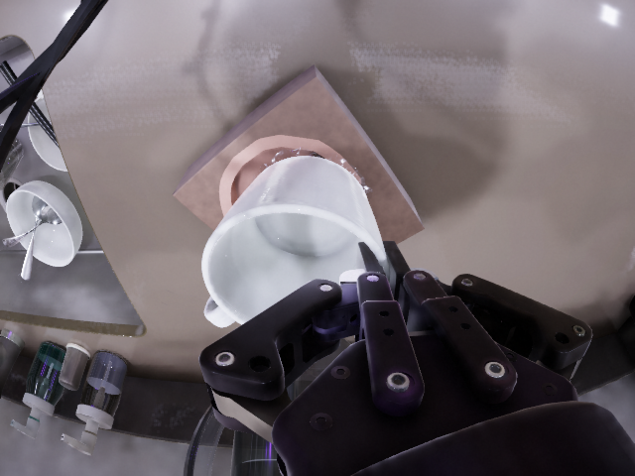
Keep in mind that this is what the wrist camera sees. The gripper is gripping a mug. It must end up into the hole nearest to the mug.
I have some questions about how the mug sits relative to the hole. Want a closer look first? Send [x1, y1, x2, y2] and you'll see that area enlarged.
[200, 120, 480, 400]
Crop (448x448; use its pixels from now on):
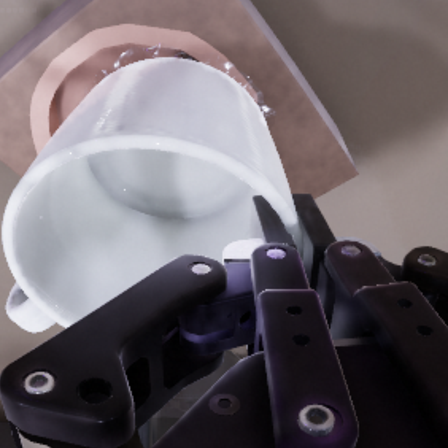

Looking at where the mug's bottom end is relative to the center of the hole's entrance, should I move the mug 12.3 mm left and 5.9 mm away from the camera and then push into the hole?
Not yet. Swing the mug's back end 6.5° right and 2.1° away from the camera, pivoting on its leading end. Then make that move, and push it straight in.

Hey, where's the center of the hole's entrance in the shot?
x=143, y=132

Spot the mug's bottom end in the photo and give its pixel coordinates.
x=173, y=139

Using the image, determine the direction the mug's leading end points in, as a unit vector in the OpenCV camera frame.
[0.07, -0.61, 0.79]

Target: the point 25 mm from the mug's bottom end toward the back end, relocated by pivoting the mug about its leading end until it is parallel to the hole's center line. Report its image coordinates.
x=175, y=179

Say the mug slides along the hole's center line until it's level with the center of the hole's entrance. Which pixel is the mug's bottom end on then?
x=172, y=120
